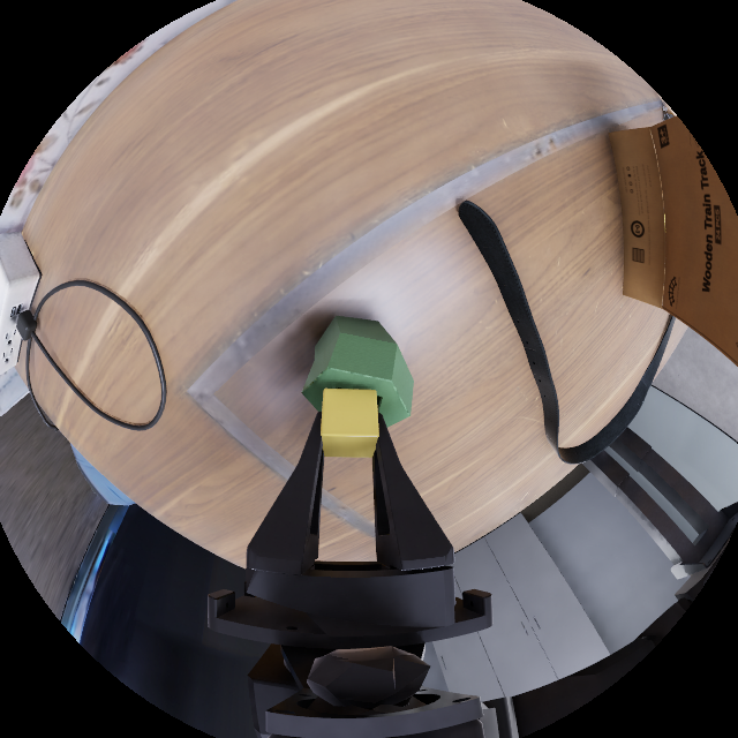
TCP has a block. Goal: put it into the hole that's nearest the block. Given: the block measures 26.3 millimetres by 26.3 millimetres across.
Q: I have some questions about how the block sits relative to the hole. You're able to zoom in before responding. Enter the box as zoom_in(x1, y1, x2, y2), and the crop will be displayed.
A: zoom_in(280, 340, 440, 500)
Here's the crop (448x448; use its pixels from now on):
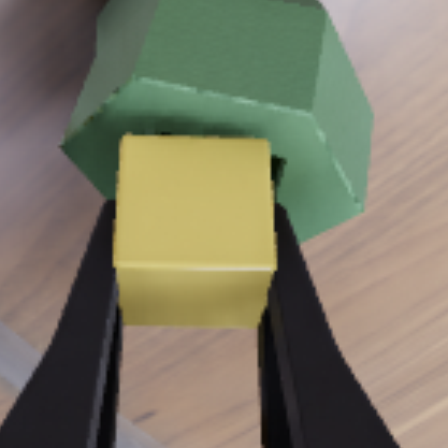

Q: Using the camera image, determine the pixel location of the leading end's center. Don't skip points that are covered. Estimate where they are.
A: (193, 174)

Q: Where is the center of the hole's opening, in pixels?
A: (209, 182)

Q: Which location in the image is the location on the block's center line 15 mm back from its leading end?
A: (192, 244)

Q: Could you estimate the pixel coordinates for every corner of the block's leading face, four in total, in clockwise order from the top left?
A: (121, 132), (269, 136), (255, 210), (127, 207)

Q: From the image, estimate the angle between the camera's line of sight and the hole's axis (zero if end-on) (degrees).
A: 57.4

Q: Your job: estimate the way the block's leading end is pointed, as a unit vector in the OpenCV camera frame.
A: [-0.04, -0.77, 0.64]

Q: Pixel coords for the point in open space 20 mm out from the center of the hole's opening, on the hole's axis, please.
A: (187, 269)

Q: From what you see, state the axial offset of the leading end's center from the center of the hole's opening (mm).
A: 3.8

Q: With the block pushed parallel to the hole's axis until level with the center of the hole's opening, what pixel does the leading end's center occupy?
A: (197, 158)

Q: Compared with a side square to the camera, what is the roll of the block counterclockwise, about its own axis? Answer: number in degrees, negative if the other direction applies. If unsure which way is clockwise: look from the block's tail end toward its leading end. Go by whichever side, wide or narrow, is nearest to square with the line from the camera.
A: -1.5

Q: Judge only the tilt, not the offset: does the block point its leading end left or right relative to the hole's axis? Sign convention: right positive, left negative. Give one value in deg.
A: -12.1

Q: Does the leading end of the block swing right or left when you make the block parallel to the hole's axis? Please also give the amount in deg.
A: 12.1 degrees right

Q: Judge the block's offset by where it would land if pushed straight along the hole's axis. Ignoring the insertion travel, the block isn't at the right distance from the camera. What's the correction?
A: Move it farther from the camera.

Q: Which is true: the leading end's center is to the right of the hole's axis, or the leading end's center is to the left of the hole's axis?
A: Left

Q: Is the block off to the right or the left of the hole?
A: It's off to the left.

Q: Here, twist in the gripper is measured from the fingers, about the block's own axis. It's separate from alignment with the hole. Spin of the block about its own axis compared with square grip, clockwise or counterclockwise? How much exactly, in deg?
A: 0.3 degrees counterclockwise

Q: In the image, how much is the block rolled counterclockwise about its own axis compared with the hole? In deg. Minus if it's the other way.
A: 1.2
